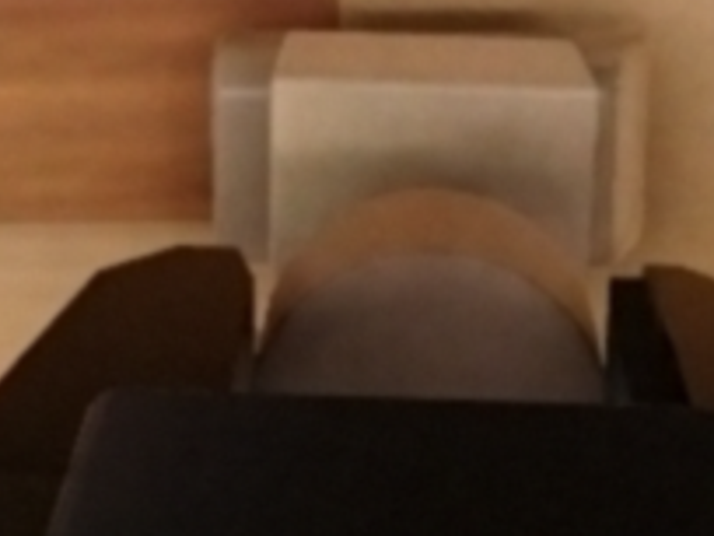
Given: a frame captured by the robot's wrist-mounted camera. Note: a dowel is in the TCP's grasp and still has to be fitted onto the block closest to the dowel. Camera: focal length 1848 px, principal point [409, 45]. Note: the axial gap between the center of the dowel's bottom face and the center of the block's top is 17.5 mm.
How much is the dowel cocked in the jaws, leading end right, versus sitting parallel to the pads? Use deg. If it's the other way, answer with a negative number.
0
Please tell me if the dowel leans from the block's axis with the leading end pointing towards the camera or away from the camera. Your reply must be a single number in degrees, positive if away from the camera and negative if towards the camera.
+2
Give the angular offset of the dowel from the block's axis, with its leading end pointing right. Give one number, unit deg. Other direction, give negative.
-1
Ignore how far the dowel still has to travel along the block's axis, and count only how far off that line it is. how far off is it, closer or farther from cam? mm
farther, 2.2 mm
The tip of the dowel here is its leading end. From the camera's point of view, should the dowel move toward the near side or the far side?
Toward the near side.
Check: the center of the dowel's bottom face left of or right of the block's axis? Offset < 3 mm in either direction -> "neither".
neither
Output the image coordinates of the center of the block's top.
[429, 238]
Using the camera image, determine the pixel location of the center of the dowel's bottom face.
[429, 343]
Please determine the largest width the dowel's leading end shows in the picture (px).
331
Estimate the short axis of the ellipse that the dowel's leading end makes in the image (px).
306
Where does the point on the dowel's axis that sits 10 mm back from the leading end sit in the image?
[428, 396]
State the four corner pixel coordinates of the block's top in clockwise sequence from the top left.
[268, 75], [602, 87], [583, 394], [266, 381]
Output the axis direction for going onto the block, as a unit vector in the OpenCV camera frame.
[0.03, -0.28, 0.96]
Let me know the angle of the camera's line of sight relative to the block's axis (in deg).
22
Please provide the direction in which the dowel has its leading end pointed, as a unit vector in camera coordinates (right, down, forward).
[0.01, -0.24, 0.97]
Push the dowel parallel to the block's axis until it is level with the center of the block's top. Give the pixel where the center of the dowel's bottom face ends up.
[433, 260]
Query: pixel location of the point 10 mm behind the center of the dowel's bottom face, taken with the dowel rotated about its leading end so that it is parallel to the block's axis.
[426, 400]
